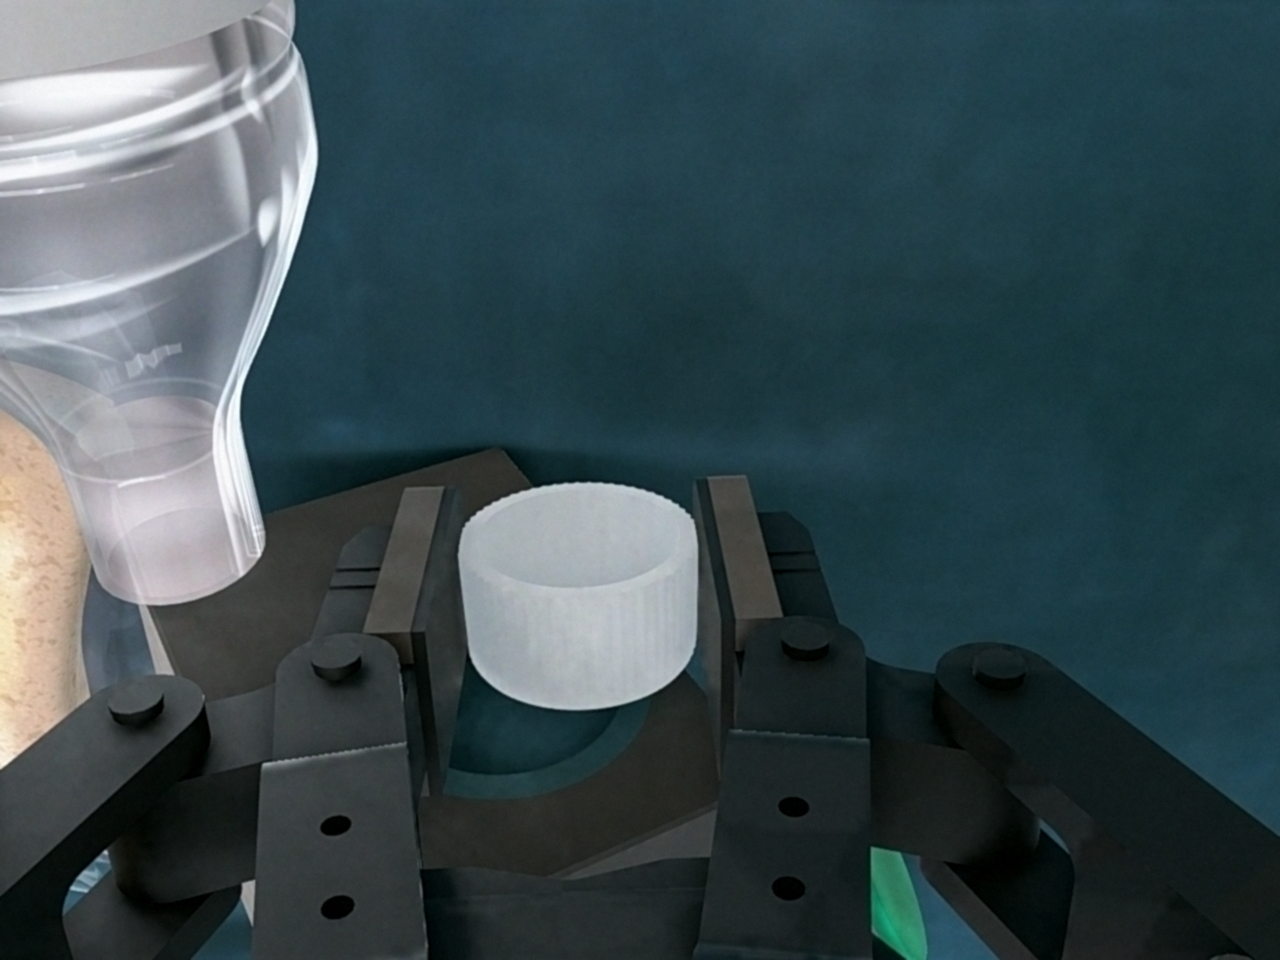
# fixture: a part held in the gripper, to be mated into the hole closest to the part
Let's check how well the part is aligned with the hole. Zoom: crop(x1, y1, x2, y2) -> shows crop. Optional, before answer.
crop(310, 370, 900, 960)
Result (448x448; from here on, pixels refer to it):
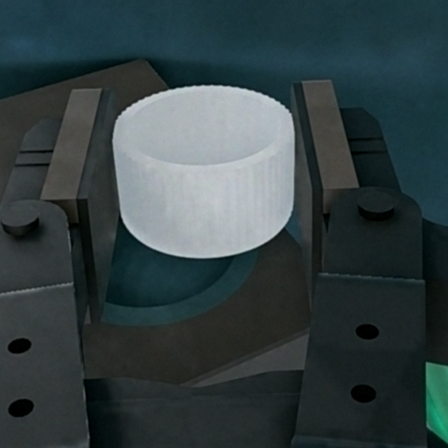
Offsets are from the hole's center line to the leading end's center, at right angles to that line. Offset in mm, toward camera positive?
3 mm
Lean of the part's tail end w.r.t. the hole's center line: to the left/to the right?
left
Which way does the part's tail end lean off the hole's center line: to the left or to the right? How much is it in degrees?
1.6 degrees left
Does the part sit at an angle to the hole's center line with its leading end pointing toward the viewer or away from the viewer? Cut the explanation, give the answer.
toward
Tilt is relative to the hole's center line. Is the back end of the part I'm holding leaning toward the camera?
No.
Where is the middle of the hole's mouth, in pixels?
[147, 238]
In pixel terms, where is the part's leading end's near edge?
[210, 262]
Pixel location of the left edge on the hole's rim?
[55, 241]
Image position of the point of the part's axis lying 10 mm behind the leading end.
[205, 163]
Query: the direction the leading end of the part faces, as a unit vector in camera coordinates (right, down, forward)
[0.02, 0.90, 0.44]
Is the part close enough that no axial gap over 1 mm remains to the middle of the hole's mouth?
no
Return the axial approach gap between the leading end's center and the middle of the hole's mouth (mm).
9
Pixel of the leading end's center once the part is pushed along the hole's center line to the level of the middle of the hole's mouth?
[207, 248]
